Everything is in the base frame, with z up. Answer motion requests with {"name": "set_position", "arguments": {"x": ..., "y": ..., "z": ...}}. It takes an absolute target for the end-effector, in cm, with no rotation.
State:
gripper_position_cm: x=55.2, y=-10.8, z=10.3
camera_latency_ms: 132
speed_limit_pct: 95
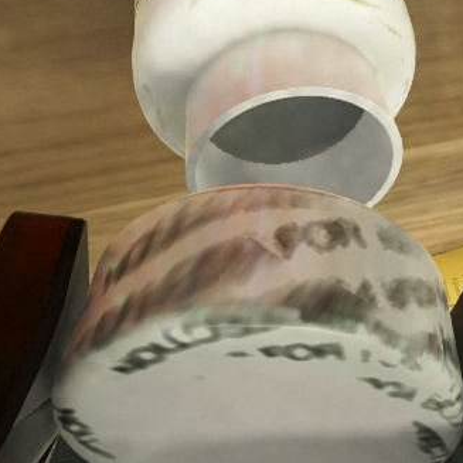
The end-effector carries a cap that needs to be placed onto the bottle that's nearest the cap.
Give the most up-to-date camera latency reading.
132 ms

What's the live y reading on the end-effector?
-10.8

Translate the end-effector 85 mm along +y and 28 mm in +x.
{"name": "set_position", "arguments": {"x": 58.0, "y": -2.3, "z": 10.3}}
